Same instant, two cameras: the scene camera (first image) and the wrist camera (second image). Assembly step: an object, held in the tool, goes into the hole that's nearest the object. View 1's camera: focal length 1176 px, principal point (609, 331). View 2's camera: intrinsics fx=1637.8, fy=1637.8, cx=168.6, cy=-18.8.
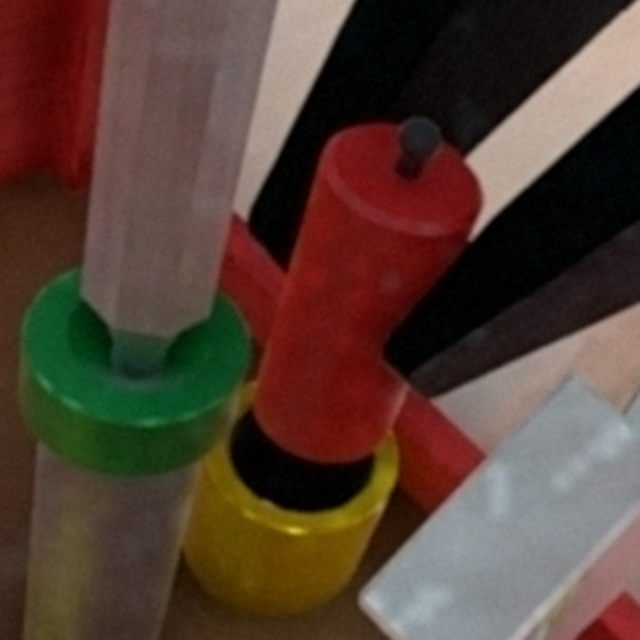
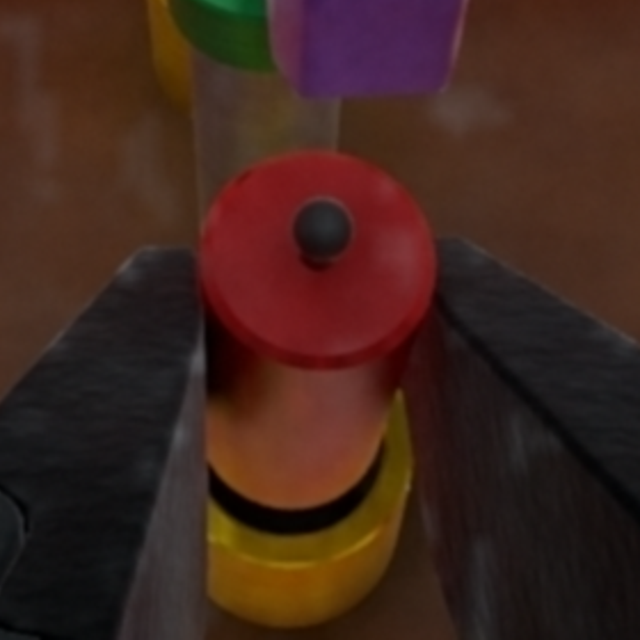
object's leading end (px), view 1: (322, 411)
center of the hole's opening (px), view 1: (304, 449)
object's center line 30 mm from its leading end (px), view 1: (401, 189)
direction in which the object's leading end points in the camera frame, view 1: [-0.38, 0.67, 0.63]
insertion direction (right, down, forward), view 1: [-0.37, 0.63, 0.68]
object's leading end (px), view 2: (288, 416)
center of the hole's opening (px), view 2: (287, 438)
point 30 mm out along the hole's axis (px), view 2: (293, 276)
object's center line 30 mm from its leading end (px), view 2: (315, 265)
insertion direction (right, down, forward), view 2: [0.04, 0.57, 0.82]
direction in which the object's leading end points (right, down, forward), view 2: [0.01, 0.53, 0.85]
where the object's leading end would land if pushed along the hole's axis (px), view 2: (286, 445)
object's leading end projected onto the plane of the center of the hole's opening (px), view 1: (309, 446)
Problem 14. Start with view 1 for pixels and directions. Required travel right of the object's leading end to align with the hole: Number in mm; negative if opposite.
0
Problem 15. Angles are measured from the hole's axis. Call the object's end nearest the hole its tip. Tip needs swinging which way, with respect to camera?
Away from the camera.
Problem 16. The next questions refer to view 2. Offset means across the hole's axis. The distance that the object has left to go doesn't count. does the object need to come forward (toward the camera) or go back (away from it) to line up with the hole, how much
back, 1 mm
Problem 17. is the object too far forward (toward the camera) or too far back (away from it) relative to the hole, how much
too far forward, 1 mm
